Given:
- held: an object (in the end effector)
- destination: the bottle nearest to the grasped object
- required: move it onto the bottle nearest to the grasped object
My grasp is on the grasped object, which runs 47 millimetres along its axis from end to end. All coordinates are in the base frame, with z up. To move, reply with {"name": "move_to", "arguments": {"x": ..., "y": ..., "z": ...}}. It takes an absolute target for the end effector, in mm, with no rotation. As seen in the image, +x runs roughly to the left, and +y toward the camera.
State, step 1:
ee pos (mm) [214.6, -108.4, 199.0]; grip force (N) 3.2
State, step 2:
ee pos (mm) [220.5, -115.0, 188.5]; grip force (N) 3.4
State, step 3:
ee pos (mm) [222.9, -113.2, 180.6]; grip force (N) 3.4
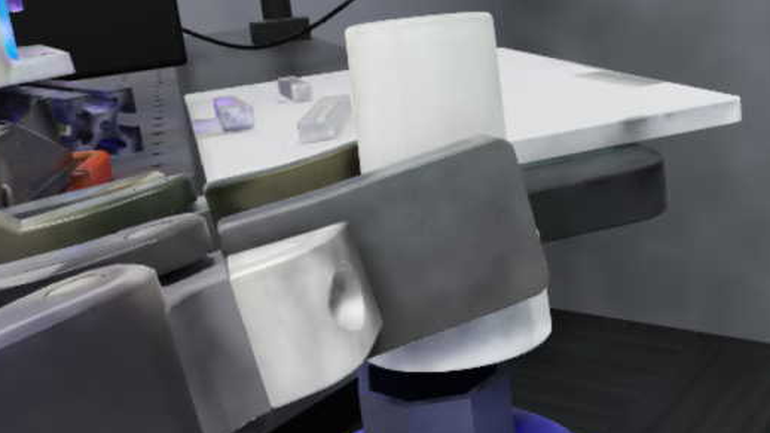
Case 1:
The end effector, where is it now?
[222.9, -113.2, 180.6]

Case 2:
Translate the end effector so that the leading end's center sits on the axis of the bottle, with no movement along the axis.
{"name": "move_to", "arguments": {"x": 226.8, "y": -111.7, "z": 180.6}}

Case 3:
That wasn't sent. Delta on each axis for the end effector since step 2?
[2.4, 1.8, -7.9]

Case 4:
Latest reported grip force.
3.4 N

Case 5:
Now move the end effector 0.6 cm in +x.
{"name": "move_to", "arguments": {"x": 228.9, "y": -113.2, "z": 180.6}}
